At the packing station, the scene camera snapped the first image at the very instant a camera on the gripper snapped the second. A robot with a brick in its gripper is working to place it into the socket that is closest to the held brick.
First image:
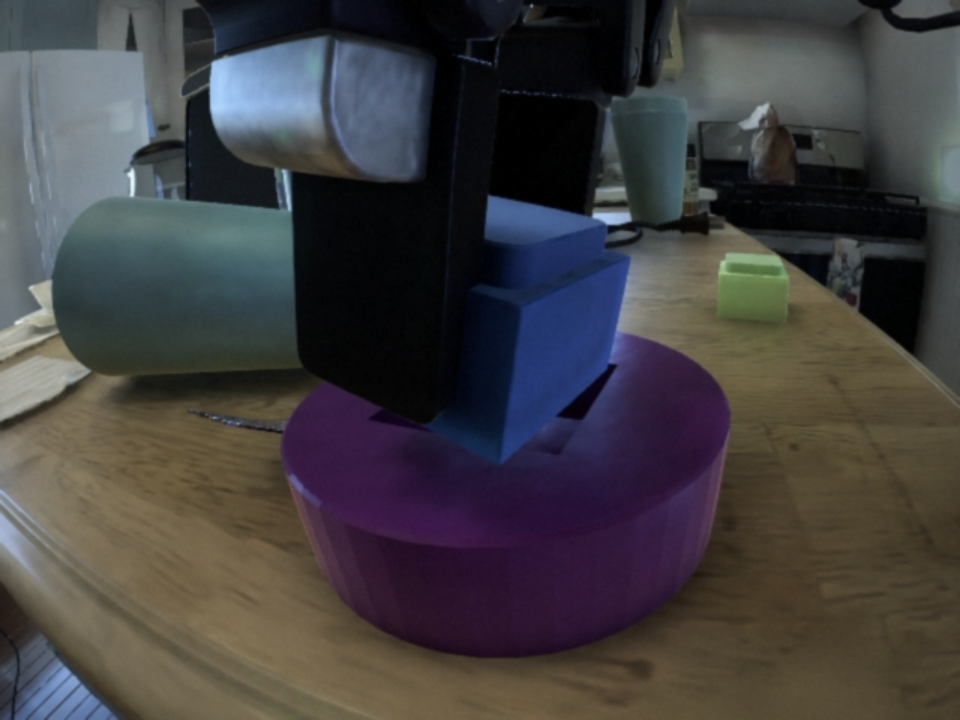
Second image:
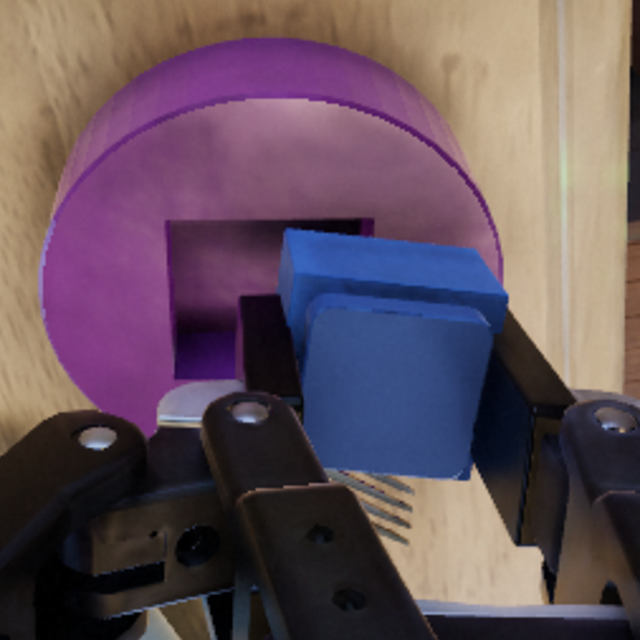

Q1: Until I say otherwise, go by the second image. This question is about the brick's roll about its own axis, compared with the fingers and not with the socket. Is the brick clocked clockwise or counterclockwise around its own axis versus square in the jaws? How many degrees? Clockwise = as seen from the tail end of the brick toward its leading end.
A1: 5 degrees clockwise
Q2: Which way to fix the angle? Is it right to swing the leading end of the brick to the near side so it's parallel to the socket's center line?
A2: Yes
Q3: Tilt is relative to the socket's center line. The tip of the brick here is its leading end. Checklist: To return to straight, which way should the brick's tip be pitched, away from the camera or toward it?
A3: The tip should be pitched 12° toward the camera.
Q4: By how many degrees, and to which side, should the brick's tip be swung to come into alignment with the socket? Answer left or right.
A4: 3 degrees, right
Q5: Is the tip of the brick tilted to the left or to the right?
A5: The tip is tilted to the left.
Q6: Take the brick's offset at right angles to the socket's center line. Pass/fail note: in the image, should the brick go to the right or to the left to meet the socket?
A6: To the left
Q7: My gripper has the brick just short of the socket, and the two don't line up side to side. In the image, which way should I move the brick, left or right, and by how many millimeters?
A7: Left, 16.3 mm
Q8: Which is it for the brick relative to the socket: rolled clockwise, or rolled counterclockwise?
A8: Clockwise
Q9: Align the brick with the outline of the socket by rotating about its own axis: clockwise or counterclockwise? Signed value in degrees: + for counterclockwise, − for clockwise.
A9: 8
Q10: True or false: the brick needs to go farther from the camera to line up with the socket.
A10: True
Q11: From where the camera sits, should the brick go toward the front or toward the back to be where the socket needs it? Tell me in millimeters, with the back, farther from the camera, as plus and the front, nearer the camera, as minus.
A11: +1.1 mm
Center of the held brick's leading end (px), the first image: (469, 369)
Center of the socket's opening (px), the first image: (501, 390)
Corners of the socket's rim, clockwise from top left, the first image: (367, 419), (465, 350), (617, 364), (561, 455)
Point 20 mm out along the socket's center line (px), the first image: (491, 286)
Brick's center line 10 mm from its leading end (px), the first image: (475, 307)
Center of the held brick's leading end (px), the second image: (366, 326)
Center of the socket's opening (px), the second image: (268, 303)
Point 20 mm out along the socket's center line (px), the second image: (274, 377)
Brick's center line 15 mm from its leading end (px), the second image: (381, 368)
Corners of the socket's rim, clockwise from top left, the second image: (164, 220), (374, 216), (363, 378), (173, 381)
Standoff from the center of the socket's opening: 11.1 mm
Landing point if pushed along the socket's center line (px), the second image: (358, 287)
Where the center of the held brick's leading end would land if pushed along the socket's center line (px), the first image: (477, 433)
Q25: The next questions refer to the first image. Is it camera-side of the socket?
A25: Yes.
